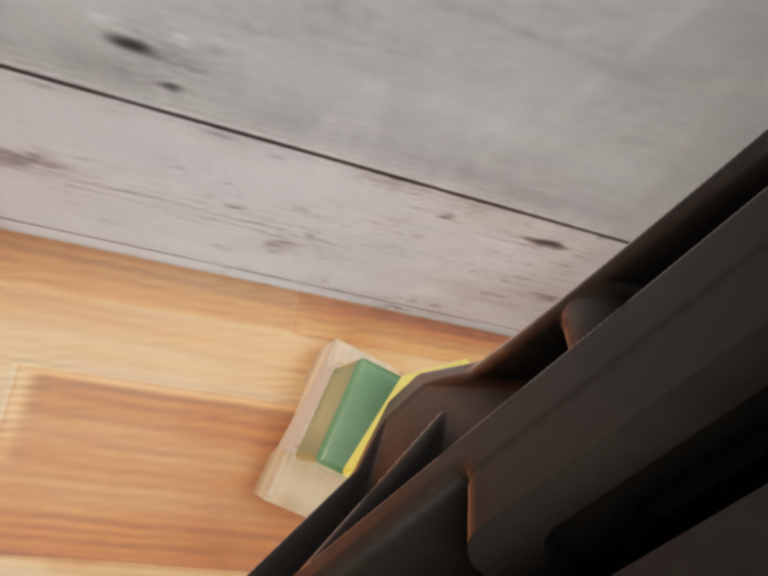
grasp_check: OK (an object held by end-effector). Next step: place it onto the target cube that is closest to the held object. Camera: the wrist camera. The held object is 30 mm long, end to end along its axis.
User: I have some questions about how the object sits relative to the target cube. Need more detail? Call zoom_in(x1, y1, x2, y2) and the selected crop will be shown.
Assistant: zoom_in(240, 236, 580, 576)
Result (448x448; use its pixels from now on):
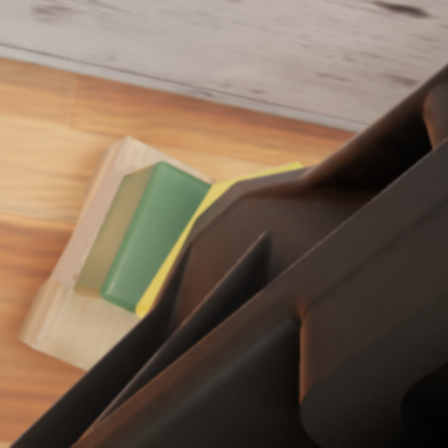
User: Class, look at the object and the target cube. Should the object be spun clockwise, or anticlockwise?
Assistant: anticlockwise
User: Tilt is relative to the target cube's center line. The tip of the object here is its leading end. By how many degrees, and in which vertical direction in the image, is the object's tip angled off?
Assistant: 2.5° down
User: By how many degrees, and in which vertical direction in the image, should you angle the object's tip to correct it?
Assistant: 2.5° up
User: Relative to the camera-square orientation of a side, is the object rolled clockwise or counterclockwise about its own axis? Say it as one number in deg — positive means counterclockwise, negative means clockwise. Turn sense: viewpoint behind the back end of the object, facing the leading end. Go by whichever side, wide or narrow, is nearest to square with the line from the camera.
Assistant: -35.2
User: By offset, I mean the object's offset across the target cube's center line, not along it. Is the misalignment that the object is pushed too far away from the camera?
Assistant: Yes
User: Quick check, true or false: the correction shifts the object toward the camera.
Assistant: True
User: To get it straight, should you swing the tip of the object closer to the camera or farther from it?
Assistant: farther
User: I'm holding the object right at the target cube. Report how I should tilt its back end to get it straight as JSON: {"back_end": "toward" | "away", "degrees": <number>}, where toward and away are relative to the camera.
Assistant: {"back_end": "toward", "degrees": 5.6}
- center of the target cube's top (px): (193, 255)
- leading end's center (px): (231, 289)
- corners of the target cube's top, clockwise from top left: (160, 156), (279, 216), (227, 356), (98, 297)
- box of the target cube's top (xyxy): [98, 156, 279, 356]
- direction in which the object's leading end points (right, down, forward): [-0.42, 0.25, 0.87]
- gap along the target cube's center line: 11 mm
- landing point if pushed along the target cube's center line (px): (211, 287)
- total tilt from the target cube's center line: 6.1°
